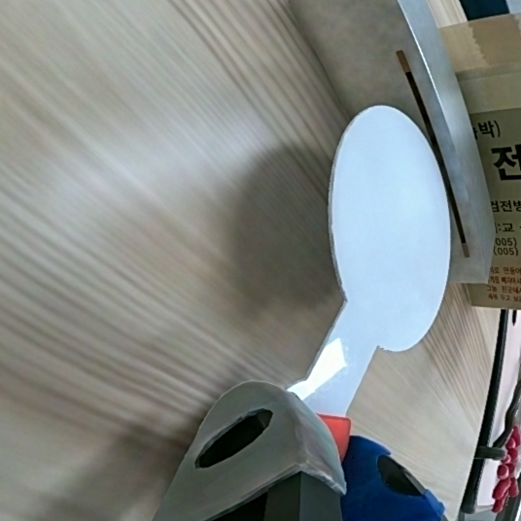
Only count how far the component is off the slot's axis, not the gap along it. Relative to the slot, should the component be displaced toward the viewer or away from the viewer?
Away from the viewer

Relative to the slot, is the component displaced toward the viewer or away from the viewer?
Toward the viewer

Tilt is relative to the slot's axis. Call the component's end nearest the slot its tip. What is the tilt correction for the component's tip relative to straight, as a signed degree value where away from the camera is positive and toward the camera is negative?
+6°

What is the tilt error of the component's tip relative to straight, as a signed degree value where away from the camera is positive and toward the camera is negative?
-6°

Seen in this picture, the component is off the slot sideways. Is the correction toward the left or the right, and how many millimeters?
Toward the right, 2.6 mm

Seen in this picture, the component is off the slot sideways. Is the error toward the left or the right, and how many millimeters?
Toward the left, 2.6 mm

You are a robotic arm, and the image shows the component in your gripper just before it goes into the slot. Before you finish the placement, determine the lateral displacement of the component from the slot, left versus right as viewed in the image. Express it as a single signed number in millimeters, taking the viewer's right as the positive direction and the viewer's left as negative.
-2.6 mm
